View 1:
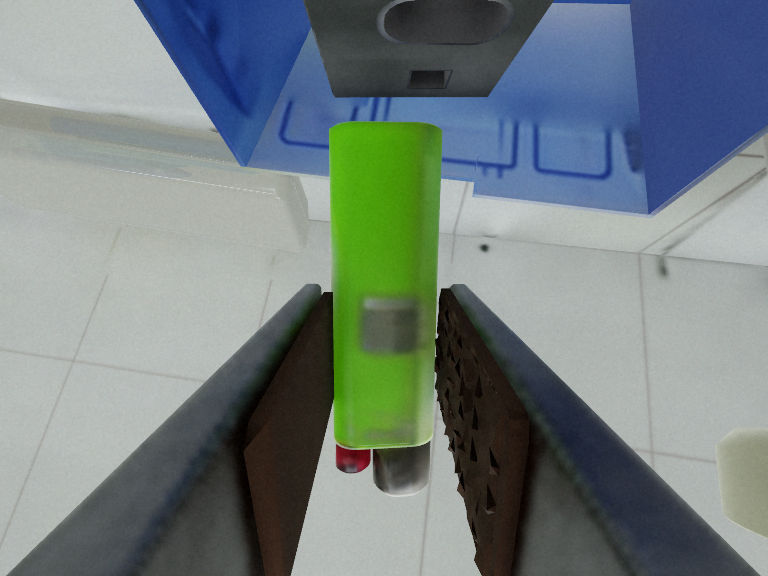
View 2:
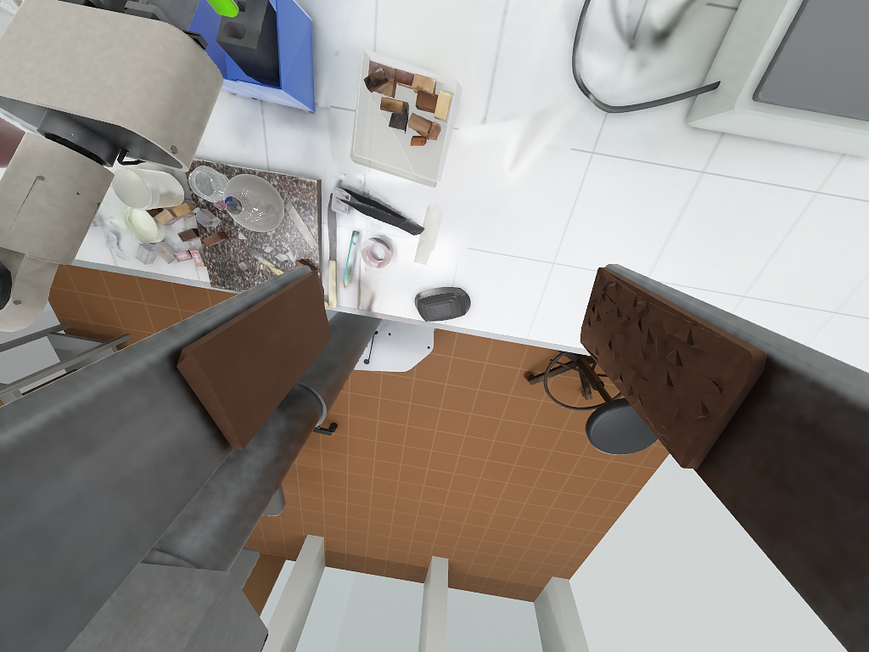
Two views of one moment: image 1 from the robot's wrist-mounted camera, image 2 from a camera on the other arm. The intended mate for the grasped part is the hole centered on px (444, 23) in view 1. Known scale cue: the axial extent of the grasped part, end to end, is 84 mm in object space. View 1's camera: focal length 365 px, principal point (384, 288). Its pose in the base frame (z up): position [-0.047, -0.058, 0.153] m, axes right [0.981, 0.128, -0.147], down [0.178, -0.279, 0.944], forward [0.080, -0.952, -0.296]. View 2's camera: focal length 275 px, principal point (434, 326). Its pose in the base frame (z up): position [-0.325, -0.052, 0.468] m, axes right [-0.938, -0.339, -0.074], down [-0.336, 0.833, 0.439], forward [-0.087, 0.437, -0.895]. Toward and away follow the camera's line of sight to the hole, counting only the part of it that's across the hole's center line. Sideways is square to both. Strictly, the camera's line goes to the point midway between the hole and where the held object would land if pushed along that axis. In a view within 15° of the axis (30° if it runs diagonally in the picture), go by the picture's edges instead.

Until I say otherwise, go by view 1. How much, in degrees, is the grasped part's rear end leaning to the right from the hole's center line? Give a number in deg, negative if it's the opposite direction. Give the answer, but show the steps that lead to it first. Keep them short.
Leading end at (385, 126)
50 mm back along its center line: (385, 345)
If it were straight, that would be at (386, 346)
The difference has a component of 1.2 px to the left
At about 4.2 px/mm, that's 1.2 / 4.2 = 0.3 mm
Its rear end leans asin(0.3 / 50) = 0° that way
=> 0
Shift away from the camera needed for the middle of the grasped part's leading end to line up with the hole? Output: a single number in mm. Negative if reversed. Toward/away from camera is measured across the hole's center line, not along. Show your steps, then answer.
View 1: leading end at (385, 126), hole at (444, 23)
View 2: leading end at (228, 10), hole at (235, 30)
Let g be the gap along the axis, d the offset away from view 1's camera, and s the offset to the right in view 1
s ≈ -12.7 mm
In view 1 it looks 17.5 mm out along the axis: 0.87 g + 0.49 d + 0.04 s = 17.5
In view 2 it looks 7.1 mm across the axis (right is positive): 0.77 d - 0.64 s = 7.1
Solving: g = 21.5 mm, d = -1.3 mm
=> 1.3
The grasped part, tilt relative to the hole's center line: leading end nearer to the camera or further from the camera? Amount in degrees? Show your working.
If it were straight, the grasped part would be seen about 72° from end-on
It's seen about 72° from end-on
Its rear end leans 72 - 72 = 0°
=> 0°
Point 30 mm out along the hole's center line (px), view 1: (442, 165)
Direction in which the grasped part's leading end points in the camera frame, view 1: [0.00, -0.99, -0.11]
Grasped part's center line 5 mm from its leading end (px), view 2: (224, 5)
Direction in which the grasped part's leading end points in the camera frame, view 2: [0.11, -0.02, 0.99]
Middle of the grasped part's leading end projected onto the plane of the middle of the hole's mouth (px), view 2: (245, 32)
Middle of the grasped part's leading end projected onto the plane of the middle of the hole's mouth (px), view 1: (385, 23)
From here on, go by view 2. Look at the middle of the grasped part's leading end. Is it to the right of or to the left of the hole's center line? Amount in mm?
7.2 mm right
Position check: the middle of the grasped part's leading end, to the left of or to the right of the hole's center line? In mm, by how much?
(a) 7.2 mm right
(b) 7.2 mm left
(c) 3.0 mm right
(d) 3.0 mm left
a
